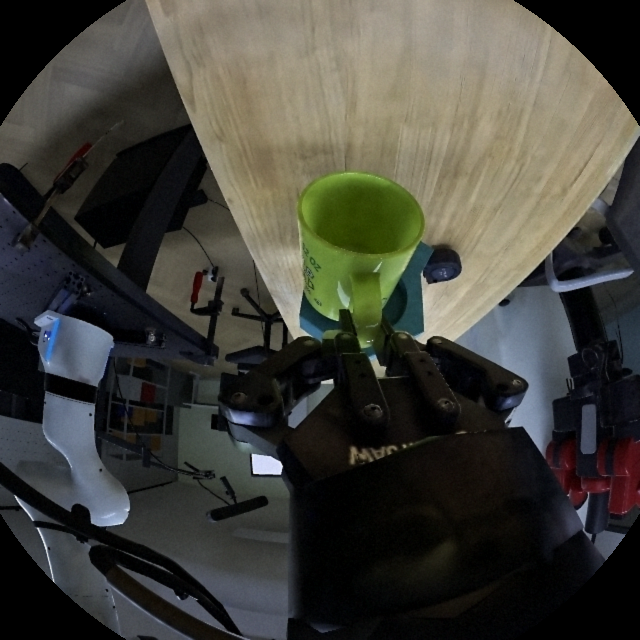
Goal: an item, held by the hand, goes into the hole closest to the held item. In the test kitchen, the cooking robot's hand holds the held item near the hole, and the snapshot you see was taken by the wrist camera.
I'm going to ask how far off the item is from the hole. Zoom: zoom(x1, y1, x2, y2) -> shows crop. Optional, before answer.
zoom(250, 180, 500, 430)
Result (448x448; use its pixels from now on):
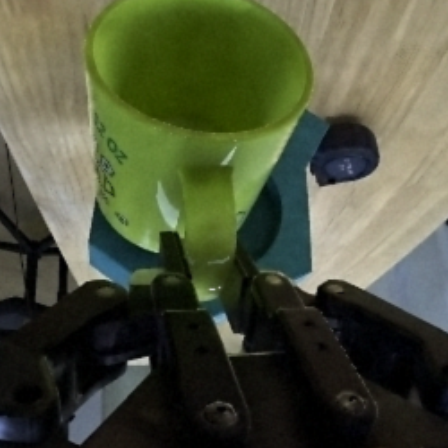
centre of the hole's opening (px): [207, 198]
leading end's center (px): [174, 182]
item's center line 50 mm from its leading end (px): [187, 123]
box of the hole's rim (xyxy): [128, 135, 282, 273]
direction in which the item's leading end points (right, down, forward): [-0.02, 0.39, 0.92]
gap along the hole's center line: 14.0 mm
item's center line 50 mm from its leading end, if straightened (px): [189, 124]
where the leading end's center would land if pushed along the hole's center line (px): [171, 195]

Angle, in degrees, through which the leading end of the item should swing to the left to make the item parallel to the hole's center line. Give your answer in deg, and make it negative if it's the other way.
1
